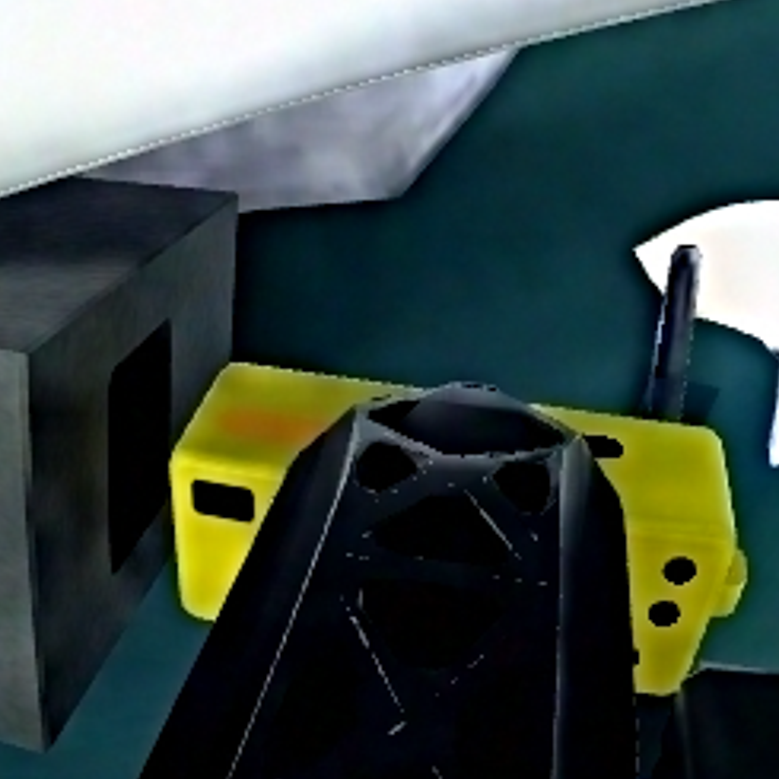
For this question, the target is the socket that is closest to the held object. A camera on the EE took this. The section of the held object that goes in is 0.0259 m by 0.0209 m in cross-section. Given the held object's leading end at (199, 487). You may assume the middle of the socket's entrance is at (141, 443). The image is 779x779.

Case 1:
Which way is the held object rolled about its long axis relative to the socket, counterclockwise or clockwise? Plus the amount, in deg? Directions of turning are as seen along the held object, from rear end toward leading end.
11.3° counterclockwise
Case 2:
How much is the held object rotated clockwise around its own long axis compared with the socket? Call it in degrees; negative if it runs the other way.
-11.3
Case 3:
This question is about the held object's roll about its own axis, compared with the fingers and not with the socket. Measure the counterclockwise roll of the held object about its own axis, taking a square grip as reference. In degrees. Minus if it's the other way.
+7.4
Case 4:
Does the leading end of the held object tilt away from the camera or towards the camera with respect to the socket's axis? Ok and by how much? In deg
2.4° away
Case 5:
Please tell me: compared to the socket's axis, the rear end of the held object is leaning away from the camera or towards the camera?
towards
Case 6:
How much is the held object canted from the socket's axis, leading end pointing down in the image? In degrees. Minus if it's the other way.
-0.5
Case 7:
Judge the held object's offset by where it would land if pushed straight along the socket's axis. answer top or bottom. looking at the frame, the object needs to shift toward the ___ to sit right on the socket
top
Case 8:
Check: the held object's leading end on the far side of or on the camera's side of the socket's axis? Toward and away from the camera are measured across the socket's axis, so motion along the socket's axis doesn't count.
camera's side
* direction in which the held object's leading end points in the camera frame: [-0.96, -0.13, 0.25]
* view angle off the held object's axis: 73.7°
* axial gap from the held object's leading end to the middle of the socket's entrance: 10.3 mm
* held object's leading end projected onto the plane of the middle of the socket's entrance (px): (120, 473)
